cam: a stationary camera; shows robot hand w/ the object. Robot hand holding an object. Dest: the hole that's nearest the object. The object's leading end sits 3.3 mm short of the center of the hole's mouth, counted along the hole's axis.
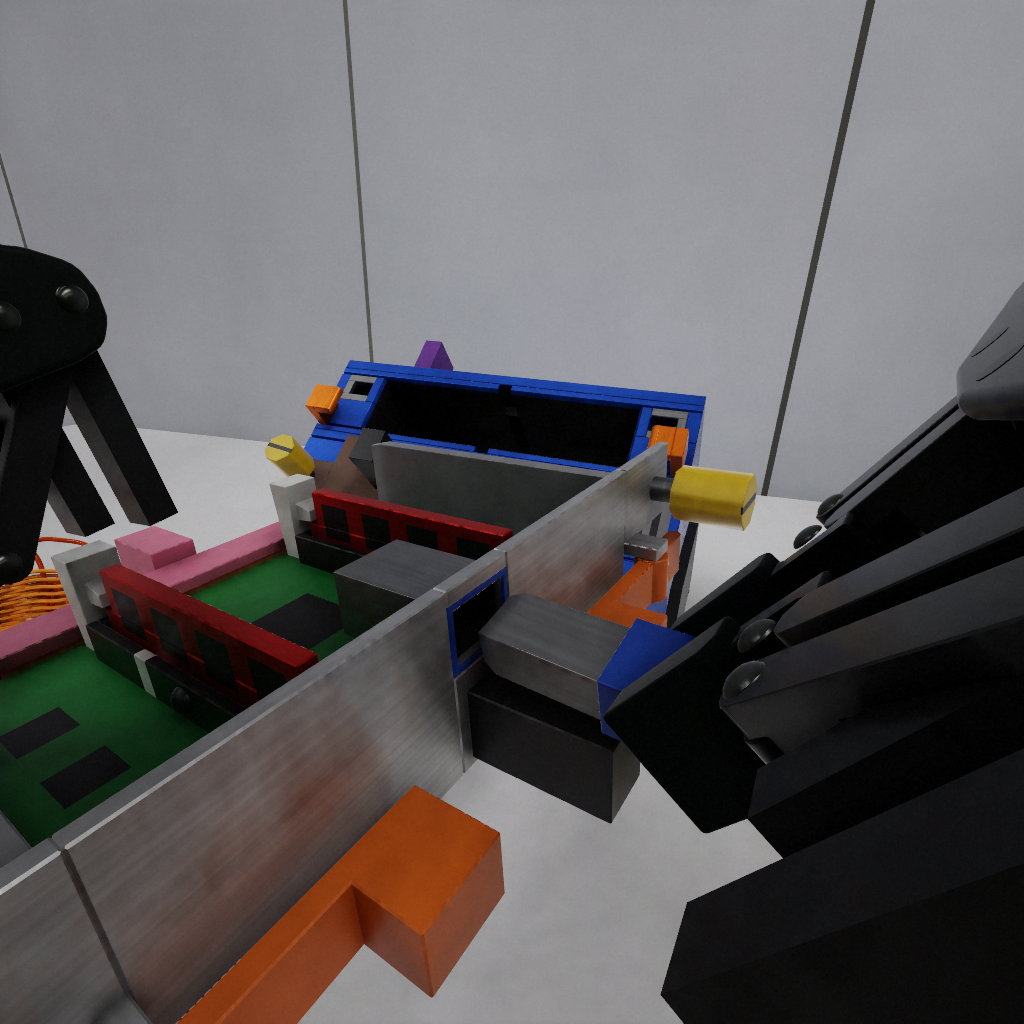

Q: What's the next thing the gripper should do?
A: Tilt the object's tail end 2 deg toward the top of the picture, pivoting on its leading end. Twist it 13 deg clockwise, as seen from its tail end. Then slide it straight in.
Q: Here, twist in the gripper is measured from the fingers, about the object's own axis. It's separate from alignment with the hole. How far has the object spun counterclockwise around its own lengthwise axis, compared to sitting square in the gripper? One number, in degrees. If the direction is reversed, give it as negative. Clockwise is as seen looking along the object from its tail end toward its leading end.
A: 14
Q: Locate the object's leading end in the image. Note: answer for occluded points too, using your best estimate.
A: [497, 627]
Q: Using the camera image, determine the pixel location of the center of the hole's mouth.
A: [481, 621]
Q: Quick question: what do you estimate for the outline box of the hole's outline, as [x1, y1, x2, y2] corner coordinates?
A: [455, 579, 504, 664]
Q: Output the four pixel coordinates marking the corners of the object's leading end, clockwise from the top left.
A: [511, 591], [517, 623], [483, 665], [474, 632]
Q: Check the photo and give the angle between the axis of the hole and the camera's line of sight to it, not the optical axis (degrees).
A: 57 deg
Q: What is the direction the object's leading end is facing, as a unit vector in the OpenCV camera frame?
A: [-0.82, -0.21, 0.53]
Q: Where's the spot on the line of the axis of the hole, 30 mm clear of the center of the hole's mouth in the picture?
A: [641, 674]
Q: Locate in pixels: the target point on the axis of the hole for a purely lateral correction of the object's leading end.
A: [496, 626]
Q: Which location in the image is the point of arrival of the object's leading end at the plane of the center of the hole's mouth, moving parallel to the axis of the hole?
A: [482, 622]
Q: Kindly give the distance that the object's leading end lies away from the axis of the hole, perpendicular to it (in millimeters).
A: 0.4 mm
